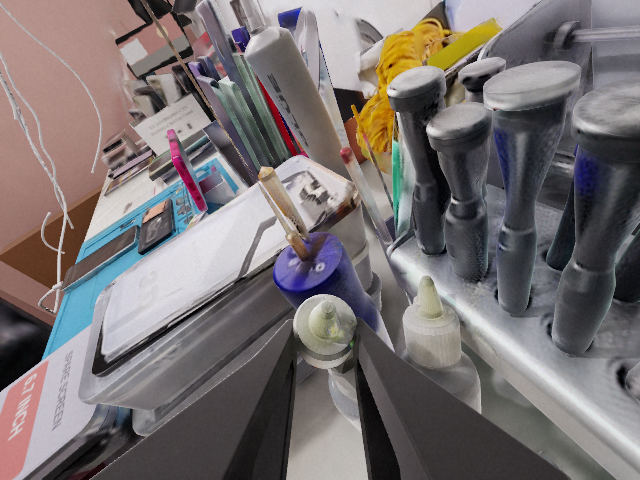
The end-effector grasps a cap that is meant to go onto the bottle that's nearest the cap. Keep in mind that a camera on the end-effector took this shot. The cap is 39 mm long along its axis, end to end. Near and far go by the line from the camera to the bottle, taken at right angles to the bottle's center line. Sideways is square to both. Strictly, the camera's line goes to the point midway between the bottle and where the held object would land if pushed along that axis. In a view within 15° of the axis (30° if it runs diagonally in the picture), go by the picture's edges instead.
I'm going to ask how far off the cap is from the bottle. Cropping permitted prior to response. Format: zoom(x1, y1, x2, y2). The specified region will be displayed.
zoom(190, 220, 400, 430)
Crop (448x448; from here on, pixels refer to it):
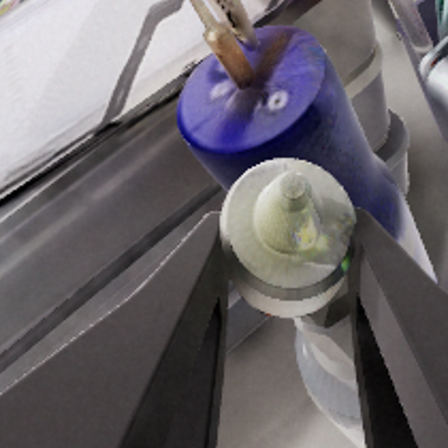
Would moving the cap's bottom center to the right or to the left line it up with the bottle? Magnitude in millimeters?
Right, 1.4 mm
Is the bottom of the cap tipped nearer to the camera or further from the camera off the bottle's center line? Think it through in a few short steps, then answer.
Bottom at (285, 254)
30 mm back along its center line: (286, 203)
If it were straight, that would be at (210, 169)
The difference has a component of 62.0 px nearer to the camera
At about 4.94 px/mm, that's 62.0 / 4.94 = 12.6 mm
Its upper end leans asin(12.6 / 30) = 25° that way, so its bottom points further from the camera
So: Further
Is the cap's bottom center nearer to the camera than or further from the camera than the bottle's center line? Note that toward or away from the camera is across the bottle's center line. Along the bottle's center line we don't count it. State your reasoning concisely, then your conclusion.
Bottom at (285, 254), bottle at (325, 290)
Gap along the axis ≈ 16.0 mm
Pushed straight on, it lands at (315, 289)
Its miss has a component of 7.2 px further from the camera
Scale that way ≈ 4.45 px/mm
Offset = 7.2 / 4.45 = 1.6 mm
So: Further
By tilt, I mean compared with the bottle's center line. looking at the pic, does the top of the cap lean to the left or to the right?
right
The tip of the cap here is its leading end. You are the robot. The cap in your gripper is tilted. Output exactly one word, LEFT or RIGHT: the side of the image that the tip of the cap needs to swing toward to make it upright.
RIGHT
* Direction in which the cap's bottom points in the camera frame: [0.00, 0.54, 0.84]
